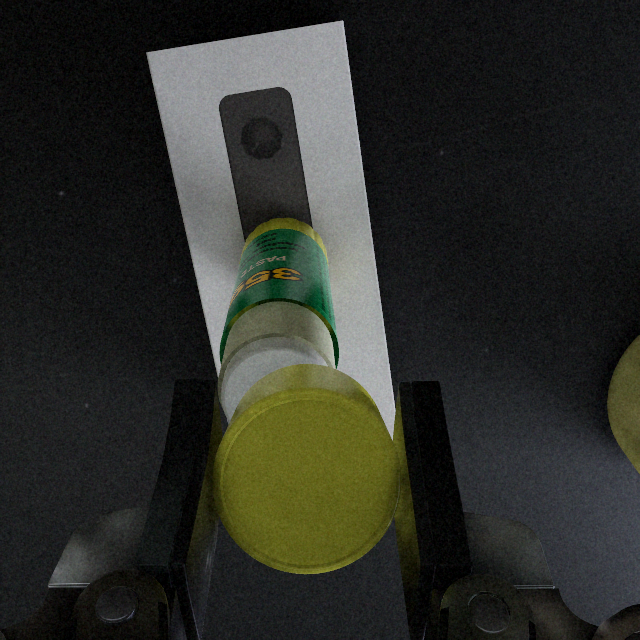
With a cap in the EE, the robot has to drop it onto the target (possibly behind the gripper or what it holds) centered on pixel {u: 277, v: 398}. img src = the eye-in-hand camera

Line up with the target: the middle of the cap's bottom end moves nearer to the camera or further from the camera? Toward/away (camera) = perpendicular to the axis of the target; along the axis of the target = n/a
further

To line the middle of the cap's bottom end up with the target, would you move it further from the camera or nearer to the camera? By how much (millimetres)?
further, 1 mm
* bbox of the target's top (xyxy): [219, 346, 333, 448]
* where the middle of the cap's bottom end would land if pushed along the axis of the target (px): x=305, y=393

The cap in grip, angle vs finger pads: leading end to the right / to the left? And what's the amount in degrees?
left, 1°
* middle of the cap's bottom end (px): x=307, y=441
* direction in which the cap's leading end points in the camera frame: [-0.02, -0.07, 1.00]
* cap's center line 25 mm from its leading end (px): x=307, y=476

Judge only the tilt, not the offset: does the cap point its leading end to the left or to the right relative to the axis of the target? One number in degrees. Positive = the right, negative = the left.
1

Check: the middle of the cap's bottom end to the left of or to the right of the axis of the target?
right

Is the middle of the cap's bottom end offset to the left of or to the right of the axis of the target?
right
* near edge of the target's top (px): x=277, y=345
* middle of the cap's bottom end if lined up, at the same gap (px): x=274, y=446

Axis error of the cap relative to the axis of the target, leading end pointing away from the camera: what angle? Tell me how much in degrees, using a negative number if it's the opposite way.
17
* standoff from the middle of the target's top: 21 mm
